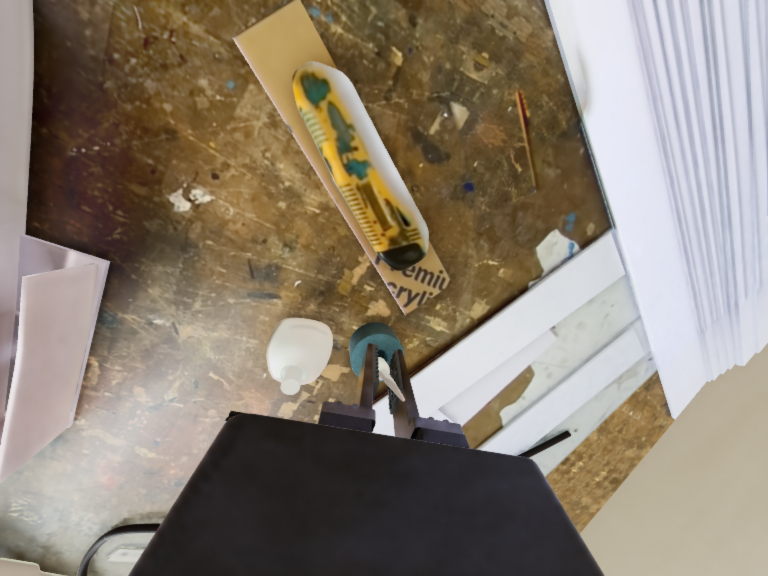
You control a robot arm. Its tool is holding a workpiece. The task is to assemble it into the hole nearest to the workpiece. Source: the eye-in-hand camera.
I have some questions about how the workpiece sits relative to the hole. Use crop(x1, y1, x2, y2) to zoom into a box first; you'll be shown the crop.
crop(310, 320, 430, 440)
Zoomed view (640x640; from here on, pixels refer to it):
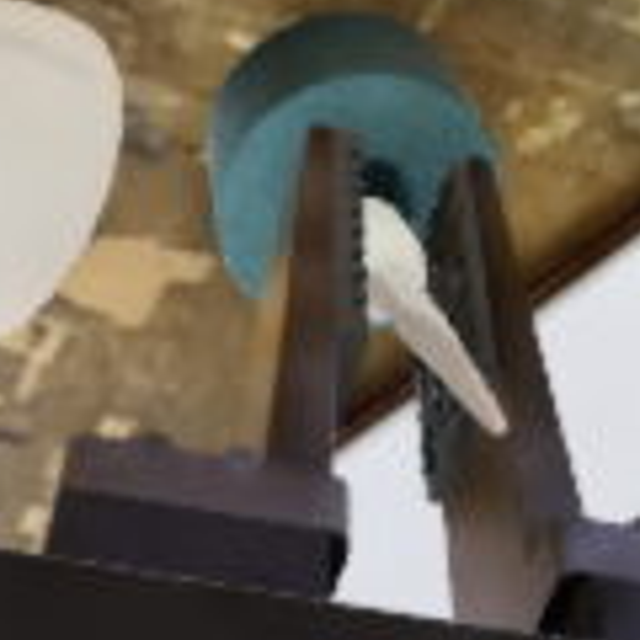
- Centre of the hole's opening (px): (363, 207)
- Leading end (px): (360, 247)
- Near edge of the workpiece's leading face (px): (344, 199)
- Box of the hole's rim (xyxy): [309, 158, 417, 255]
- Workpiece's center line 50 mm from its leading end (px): (432, 341)
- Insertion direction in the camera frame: [-0.18, -0.26, 0.95]
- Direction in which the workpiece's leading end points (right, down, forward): [-0.18, 0.09, 0.98]
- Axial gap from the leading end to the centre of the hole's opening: 11 mm
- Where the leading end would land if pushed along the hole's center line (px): (348, 208)
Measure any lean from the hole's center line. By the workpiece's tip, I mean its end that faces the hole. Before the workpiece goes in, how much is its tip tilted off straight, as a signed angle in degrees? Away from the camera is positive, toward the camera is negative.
+20°
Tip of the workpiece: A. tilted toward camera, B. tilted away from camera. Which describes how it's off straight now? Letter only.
B
